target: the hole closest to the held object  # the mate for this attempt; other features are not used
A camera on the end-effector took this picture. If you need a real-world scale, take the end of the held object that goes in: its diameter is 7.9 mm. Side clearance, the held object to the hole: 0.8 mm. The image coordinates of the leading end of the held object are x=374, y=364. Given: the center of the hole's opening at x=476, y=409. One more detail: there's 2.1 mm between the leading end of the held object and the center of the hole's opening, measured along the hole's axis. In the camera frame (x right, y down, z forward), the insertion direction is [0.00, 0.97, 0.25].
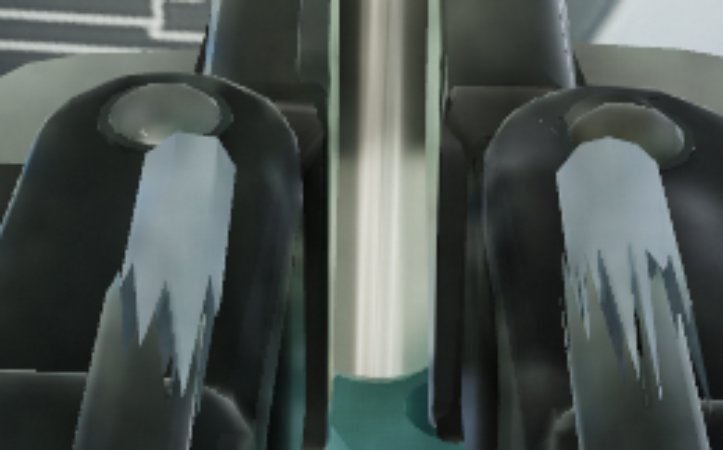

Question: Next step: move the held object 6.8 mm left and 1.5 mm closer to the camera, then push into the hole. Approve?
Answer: Not yet. That move goes the wrong way. Tilt the held object's back end 5.5° closer to the camera, pivoting on its leading end. Shift the held object 6.8 mm right and 1.5 mm closer to the camera. Then push it straight in.
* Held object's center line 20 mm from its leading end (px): x=380, y=72
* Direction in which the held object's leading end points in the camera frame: [-0.01, 0.99, 0.15]
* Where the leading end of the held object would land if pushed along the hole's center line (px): x=373, y=393
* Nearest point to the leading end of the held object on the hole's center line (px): x=477, y=380
